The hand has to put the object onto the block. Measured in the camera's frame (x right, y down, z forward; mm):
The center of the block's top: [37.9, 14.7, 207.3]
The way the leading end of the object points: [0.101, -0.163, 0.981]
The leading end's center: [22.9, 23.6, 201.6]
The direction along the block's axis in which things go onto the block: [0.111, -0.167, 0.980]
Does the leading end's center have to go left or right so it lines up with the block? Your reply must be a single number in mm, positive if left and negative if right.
-14.1

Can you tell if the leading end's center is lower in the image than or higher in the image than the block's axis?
Lower

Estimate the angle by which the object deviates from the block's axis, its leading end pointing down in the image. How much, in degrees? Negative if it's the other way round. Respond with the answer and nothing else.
0

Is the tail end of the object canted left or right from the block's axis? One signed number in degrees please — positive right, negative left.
1
